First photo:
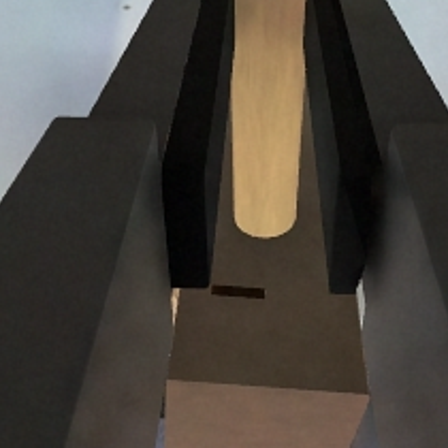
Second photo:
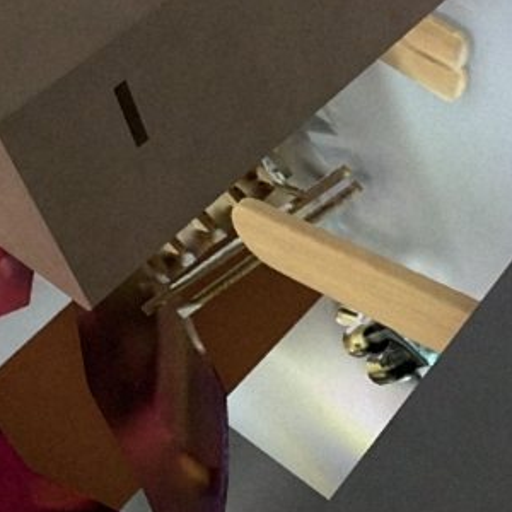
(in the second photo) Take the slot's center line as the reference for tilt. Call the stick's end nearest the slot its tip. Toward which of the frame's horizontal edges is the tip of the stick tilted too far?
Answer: Toward the bottom edge

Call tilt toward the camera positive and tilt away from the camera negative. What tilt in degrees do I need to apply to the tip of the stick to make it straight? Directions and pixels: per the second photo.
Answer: +4°

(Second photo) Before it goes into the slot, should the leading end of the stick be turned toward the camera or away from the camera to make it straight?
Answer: toward

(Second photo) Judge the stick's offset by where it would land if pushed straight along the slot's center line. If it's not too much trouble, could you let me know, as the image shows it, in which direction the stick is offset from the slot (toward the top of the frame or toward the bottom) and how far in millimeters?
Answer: Toward the bottom of the frame, 5.9 mm

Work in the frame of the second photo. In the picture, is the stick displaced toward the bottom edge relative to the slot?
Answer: Yes

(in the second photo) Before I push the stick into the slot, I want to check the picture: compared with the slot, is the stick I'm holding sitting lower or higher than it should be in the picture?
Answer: lower
